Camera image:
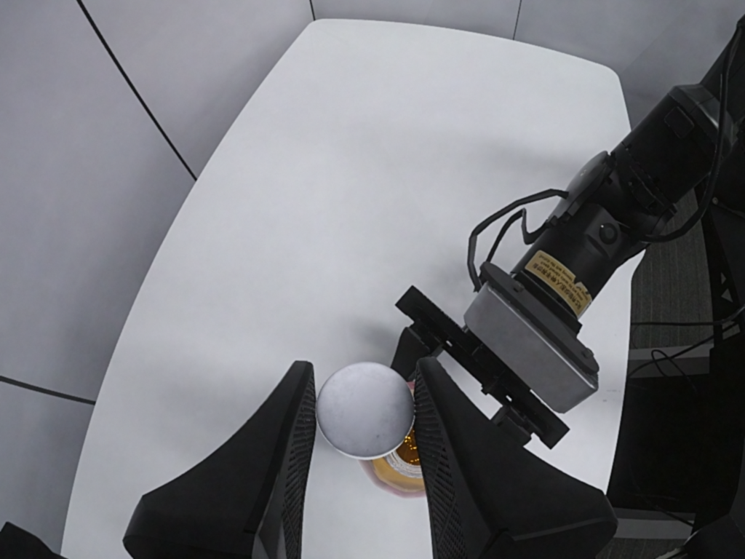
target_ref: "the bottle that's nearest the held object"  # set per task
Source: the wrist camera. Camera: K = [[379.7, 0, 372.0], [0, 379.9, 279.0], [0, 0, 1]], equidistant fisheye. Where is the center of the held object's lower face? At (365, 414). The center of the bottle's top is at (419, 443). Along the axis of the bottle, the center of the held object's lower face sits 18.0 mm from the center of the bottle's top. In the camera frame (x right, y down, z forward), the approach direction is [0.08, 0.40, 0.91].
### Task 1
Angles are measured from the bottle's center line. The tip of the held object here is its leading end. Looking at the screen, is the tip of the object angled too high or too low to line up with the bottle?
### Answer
Too low

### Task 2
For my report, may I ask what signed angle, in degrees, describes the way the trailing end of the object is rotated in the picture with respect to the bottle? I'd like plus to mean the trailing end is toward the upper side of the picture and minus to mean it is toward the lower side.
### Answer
+7°
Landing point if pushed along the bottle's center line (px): (370, 417)
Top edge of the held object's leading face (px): (366, 371)

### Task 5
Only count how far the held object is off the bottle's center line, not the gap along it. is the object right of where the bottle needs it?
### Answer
no

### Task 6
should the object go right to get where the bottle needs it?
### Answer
yes

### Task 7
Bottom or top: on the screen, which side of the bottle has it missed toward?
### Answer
top

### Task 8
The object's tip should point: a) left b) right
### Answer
b
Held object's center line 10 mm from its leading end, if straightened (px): (362, 413)
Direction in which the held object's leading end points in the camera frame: [0.00, 0.50, 0.86]
